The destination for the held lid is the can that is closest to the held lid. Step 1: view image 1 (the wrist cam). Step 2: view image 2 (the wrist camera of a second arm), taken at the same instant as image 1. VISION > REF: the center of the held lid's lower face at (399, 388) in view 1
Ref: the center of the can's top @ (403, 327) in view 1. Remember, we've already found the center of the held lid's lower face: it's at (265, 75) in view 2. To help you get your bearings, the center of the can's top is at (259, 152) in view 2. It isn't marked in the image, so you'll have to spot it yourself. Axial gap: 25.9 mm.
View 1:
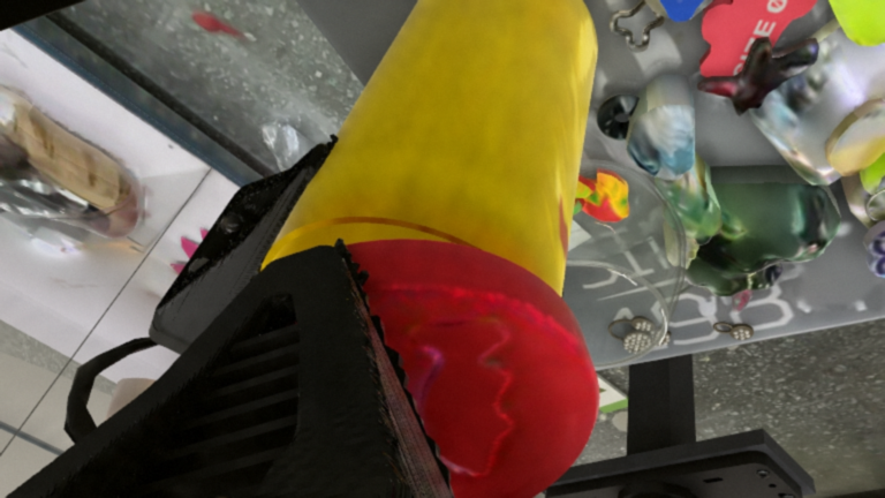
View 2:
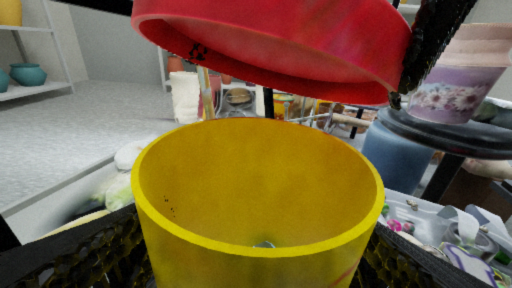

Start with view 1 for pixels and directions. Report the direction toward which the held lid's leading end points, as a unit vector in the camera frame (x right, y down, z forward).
[-0.08, -0.62, 0.78]

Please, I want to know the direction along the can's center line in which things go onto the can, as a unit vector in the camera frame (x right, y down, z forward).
[0.22, -0.71, 0.67]

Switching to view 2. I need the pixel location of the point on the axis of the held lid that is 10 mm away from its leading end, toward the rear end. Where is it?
(272, 47)

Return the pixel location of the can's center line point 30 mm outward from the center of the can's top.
(266, 67)

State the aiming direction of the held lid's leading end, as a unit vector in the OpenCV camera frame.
[-0.26, 0.95, 0.18]

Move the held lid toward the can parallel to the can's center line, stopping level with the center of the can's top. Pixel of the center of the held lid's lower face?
(259, 137)

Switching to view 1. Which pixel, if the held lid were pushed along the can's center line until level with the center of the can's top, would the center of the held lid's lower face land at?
(426, 303)

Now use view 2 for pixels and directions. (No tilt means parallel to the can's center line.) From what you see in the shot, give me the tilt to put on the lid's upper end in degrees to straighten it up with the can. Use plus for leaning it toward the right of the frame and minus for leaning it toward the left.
-11°

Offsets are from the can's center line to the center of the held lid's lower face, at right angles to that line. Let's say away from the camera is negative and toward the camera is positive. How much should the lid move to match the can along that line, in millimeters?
+14 mm

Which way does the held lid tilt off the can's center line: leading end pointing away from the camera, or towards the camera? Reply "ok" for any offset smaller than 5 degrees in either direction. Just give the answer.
Towards

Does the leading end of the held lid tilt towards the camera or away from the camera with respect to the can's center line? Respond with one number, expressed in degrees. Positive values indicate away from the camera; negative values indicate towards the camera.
-16

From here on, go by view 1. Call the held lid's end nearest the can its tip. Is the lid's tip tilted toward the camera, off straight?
No.

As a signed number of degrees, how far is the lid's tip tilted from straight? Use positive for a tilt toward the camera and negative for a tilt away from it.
-12°
